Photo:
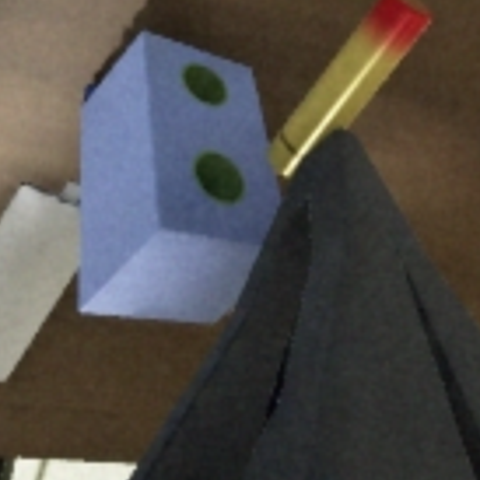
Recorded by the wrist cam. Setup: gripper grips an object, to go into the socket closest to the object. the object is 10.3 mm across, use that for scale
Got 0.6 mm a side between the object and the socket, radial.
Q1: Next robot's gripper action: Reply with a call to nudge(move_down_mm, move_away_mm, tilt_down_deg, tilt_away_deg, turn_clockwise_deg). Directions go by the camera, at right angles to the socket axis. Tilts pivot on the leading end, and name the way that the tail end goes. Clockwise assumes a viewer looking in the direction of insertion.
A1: nudge(-7.9, -3.6, 7, -6, 0)
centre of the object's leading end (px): (284, 166)
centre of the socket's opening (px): (219, 177)
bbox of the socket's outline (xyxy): [196, 153, 242, 201]
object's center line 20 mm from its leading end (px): (339, 95)
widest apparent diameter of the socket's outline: 55 px
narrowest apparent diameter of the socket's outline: 37 px
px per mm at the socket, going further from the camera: 3.2
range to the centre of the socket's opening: 15.2 cm
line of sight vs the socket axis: 50 degrees
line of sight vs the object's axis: 60 degrees
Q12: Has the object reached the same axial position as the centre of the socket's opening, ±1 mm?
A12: no
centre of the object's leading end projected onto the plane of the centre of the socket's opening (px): (253, 196)
